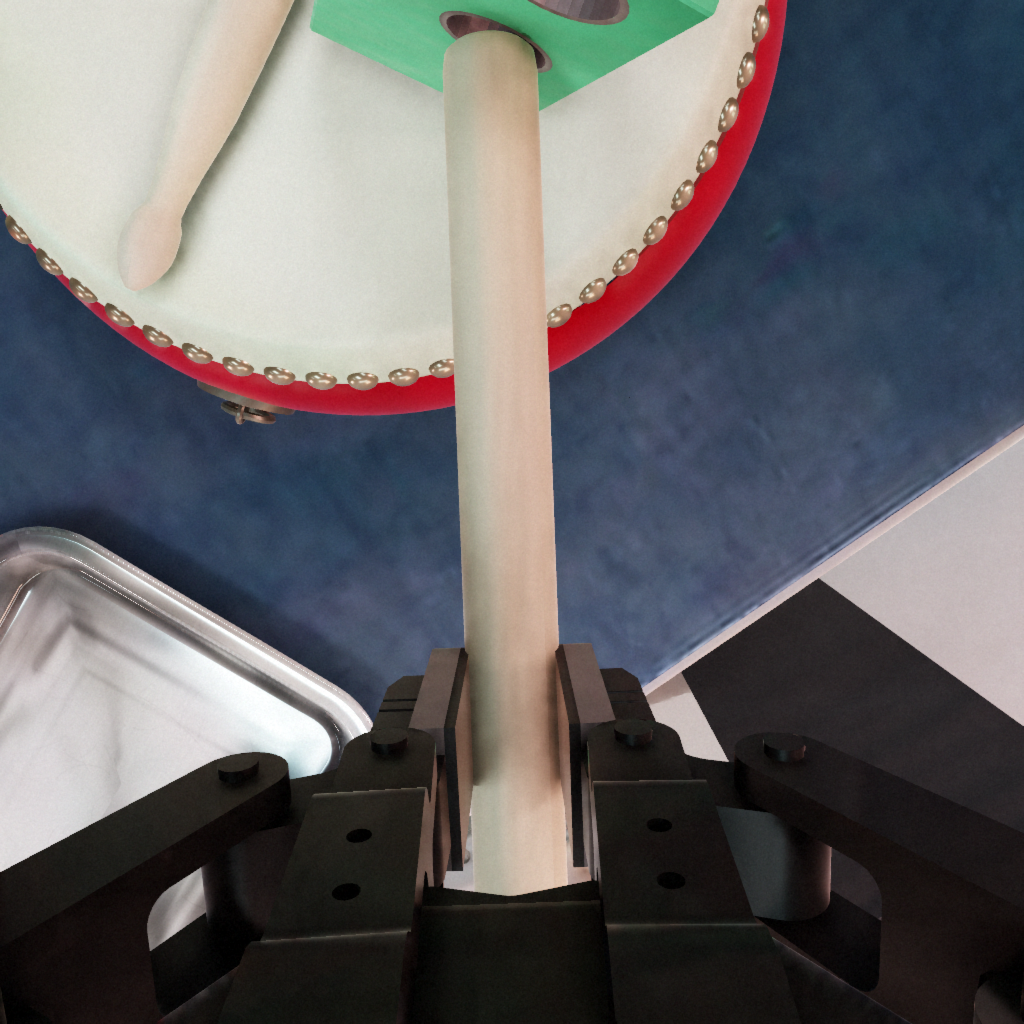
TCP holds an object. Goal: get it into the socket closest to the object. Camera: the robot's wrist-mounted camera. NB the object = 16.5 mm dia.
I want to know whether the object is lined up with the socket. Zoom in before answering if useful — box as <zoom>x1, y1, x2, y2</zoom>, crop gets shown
<zoom>260, 0, 670, 410</zoom>
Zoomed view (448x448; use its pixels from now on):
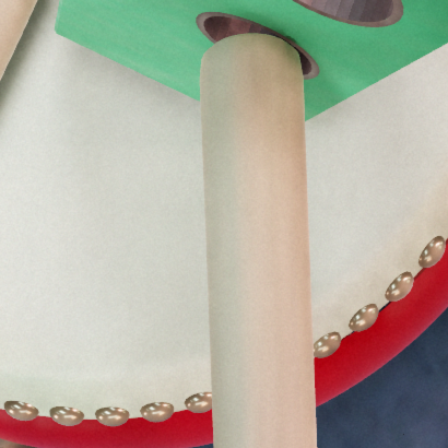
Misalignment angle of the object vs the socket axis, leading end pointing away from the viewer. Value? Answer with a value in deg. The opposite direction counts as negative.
13
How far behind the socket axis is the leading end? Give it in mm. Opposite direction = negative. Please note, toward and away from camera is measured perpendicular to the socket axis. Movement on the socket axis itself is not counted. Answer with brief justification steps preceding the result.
Leading end at (250, 49), socket at (258, 47)
Gap along the axis ≈ 2.9 mm
Pushed straight in, it lands at (256, 31)
Its miss has a component of 13.9 px toward the viewer
Scale that way ≈ 1.97 px/mm
Offset = 13.9 / 1.97 = 7.1 mm
Answer: -7.1
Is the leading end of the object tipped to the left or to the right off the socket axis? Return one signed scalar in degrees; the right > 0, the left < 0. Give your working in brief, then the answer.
Leading end at (250, 49)
50 mm back along its center line: (262, 363)
If it were straight, that would be at (147, 349)
The difference has a component of 109.7 px to the right
At about 6.14 px/mm, that's 109.7 / 6.14 = 17.9 mm
Its back end leans asin(17.9 / 50) = 21° that way, so its leading end points to the left
Answer: -21
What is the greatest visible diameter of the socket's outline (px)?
118
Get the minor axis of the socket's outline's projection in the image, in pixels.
36
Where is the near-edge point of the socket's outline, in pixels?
(264, 29)
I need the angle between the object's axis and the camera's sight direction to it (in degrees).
63
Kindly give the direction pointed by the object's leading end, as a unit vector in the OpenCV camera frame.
[-0.04, -1.00, -0.01]
